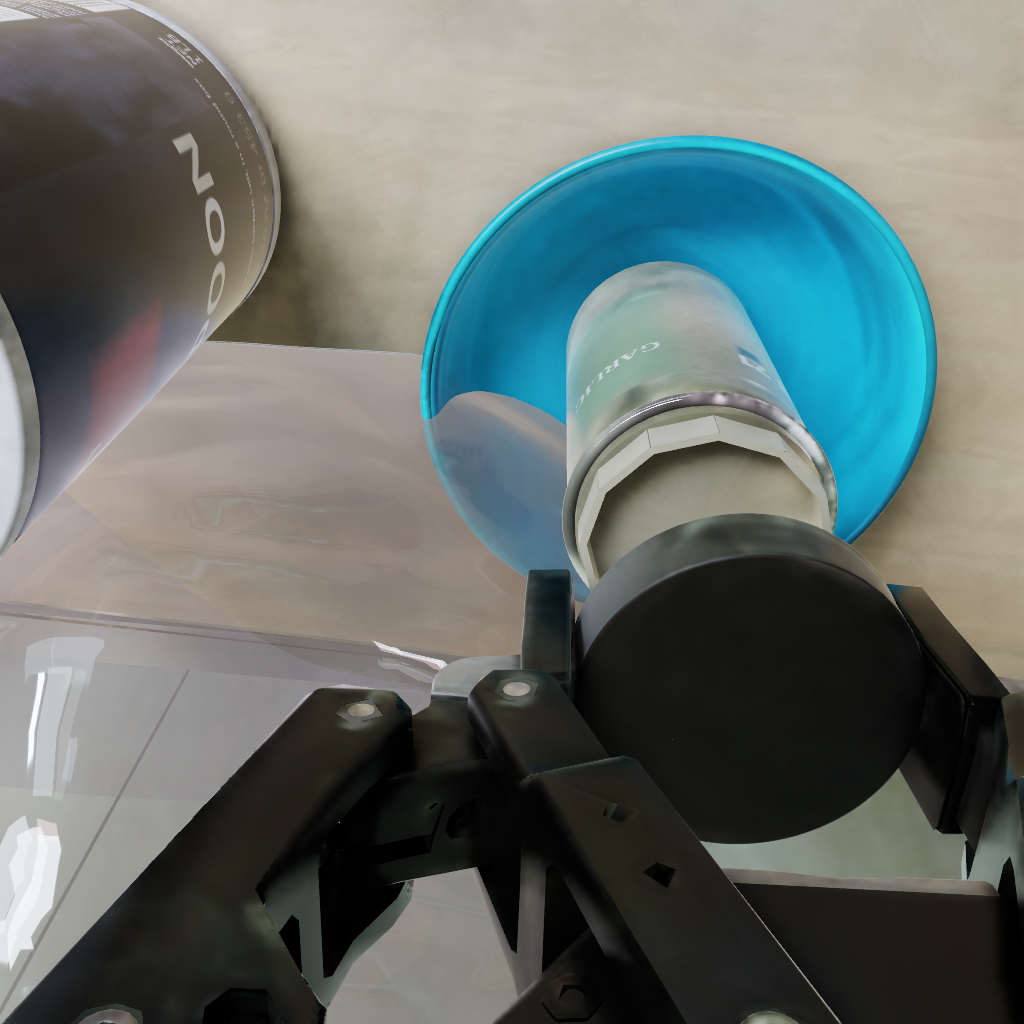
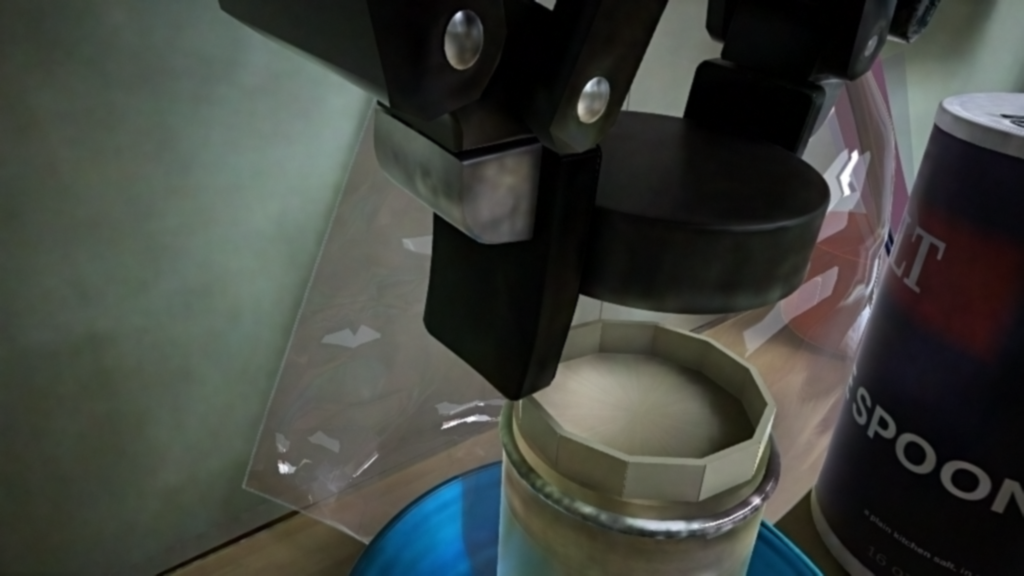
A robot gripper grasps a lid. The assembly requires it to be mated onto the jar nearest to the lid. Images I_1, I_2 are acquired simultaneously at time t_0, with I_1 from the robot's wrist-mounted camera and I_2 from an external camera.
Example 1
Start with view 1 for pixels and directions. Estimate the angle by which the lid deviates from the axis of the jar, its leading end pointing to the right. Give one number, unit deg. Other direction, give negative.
-2
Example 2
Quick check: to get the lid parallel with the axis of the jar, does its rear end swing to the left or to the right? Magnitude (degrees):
2° left
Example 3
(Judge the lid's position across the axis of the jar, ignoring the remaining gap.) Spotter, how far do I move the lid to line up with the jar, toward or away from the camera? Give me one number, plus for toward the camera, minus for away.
+3.9 mm
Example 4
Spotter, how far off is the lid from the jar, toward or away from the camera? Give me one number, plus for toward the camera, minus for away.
-3.9 mm
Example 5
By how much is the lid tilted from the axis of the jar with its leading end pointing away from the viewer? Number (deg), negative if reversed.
4
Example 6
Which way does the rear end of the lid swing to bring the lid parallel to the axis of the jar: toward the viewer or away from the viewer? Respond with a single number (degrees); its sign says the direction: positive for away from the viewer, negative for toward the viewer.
4
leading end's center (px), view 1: (733, 661)
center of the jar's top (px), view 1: (705, 549)
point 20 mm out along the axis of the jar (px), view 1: (721, 614)
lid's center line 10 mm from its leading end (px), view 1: (744, 700)
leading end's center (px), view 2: (643, 230)
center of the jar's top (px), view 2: (643, 380)
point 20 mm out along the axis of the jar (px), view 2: (660, 277)
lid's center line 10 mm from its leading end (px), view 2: (655, 171)
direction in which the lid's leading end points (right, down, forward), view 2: [-0.09, 0.86, 0.50]
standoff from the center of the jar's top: 27.2 mm
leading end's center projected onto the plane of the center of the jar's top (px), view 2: (622, 373)
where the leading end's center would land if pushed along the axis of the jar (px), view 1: (710, 567)
